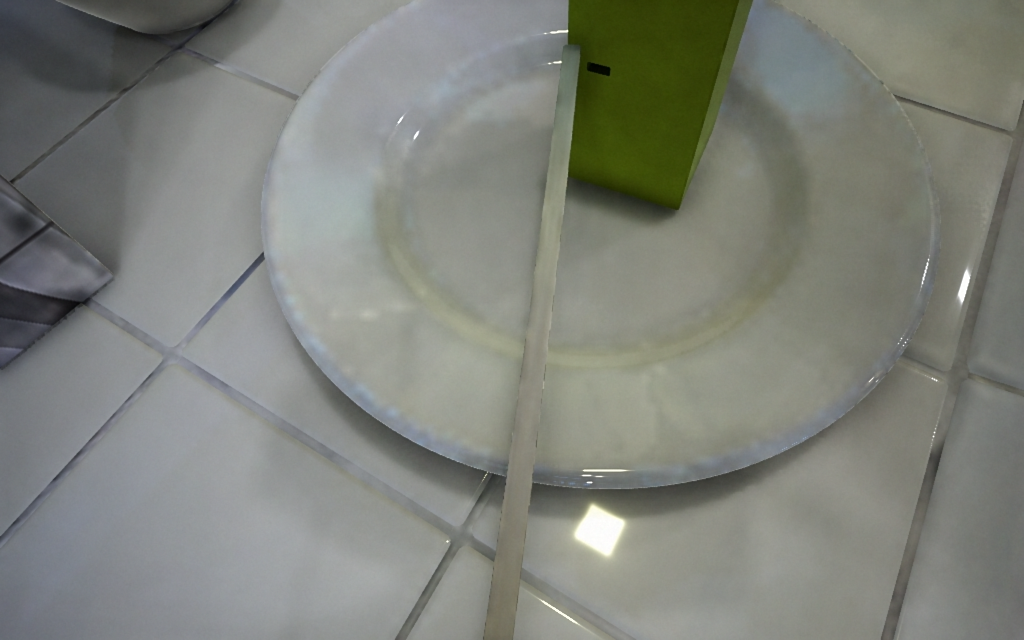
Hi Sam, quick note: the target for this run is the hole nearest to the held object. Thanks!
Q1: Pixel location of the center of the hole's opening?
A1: (598, 69)

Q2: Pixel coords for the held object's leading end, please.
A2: (572, 46)

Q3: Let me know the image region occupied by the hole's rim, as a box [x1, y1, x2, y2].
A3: [586, 61, 610, 76]

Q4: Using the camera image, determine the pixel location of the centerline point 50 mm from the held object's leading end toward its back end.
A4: (553, 191)

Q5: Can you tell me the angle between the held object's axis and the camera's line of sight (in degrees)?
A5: 38°

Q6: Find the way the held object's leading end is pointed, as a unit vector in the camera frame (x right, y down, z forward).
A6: [0.13, -0.89, 0.44]

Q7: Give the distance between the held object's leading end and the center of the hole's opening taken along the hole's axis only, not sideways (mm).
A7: 1.3 mm

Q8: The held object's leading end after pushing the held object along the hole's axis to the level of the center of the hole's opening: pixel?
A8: (574, 43)

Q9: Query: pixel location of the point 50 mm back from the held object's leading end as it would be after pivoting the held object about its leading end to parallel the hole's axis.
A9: (490, 176)

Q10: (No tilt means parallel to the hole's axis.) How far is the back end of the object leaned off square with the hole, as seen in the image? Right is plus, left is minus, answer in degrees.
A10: 17°

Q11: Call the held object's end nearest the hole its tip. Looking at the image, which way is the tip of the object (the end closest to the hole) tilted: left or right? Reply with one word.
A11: left

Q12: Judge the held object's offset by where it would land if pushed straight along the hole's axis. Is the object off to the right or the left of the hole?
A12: It's off to the left.

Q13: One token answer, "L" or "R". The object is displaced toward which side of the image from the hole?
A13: L

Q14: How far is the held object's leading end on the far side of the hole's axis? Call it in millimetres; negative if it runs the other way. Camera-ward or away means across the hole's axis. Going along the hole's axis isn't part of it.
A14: -2.4

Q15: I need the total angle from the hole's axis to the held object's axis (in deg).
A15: 18°
